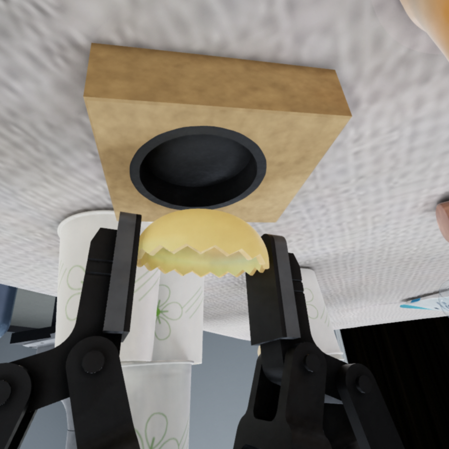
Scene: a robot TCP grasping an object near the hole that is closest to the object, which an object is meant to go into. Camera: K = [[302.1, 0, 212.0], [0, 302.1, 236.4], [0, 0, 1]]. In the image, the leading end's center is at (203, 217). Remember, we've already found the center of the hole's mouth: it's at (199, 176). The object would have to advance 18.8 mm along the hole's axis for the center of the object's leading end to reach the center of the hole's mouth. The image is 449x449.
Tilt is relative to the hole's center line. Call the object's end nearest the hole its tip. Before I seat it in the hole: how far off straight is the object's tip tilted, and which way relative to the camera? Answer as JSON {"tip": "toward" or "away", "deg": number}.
{"tip": "toward", "deg": 9}
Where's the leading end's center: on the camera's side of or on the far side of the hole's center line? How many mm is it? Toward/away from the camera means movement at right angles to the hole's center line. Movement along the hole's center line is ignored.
0.4 mm to the camera's side
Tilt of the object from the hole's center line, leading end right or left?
Right
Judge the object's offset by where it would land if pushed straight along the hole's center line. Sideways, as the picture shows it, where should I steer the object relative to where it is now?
Further left
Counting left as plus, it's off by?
-0.7 mm
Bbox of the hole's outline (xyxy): [139, 134, 257, 207]
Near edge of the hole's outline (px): (195, 134)
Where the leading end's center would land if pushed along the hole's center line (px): (200, 176)
